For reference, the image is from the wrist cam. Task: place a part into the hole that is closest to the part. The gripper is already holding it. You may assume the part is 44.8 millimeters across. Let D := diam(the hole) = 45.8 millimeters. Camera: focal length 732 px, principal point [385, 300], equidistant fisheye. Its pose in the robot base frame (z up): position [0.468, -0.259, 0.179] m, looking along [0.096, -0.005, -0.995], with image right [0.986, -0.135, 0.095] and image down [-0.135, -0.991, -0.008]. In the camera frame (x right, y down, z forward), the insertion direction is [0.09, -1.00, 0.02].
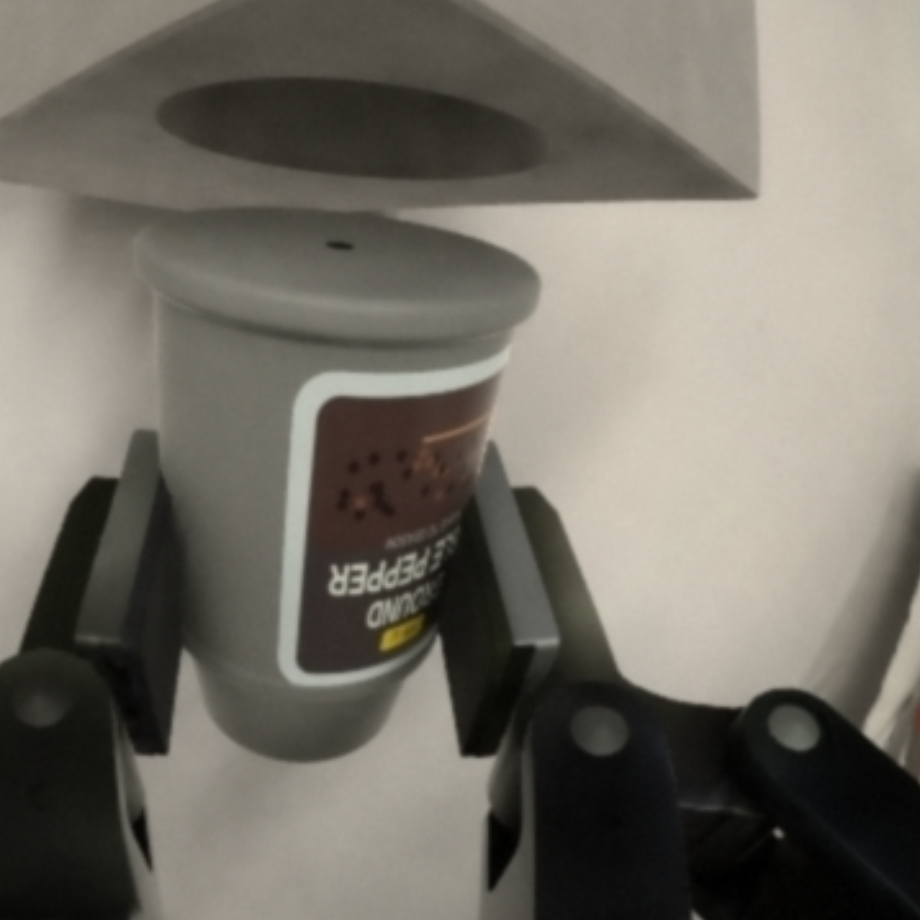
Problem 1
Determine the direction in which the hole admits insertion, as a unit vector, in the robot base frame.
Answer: [0.22, 0.97, 0.00]
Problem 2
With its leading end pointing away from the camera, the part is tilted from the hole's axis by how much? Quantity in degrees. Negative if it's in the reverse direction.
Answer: -18
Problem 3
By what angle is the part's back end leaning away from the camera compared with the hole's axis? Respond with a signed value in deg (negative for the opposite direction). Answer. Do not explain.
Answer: +18
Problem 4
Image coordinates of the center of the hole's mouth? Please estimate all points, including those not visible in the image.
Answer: [352, 140]
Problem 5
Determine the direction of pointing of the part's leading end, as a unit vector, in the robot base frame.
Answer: [0.23, 0.92, 0.30]
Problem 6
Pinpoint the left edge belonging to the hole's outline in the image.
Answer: [160, 126]
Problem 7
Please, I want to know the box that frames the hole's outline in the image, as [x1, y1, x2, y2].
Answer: [155, 77, 552, 179]
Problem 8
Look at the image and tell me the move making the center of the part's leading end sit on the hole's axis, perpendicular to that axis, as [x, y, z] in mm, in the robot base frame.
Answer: [0.3, -0.1, -3.0]
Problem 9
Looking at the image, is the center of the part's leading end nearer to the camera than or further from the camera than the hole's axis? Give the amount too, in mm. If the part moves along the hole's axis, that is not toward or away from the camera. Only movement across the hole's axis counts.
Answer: Nearer, 3.0 mm
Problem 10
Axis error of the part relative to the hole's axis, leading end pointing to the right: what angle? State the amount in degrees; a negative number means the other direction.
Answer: +2
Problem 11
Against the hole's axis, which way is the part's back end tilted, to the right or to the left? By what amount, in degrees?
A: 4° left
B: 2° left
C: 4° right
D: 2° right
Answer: B
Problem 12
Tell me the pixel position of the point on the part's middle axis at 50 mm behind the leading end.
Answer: [301, 598]
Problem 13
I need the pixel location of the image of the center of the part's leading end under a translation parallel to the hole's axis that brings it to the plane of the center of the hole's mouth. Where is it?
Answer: [351, 134]
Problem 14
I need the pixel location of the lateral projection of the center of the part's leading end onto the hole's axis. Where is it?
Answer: [343, 241]
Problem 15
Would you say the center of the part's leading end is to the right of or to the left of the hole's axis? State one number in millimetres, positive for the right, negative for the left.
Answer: -0.2
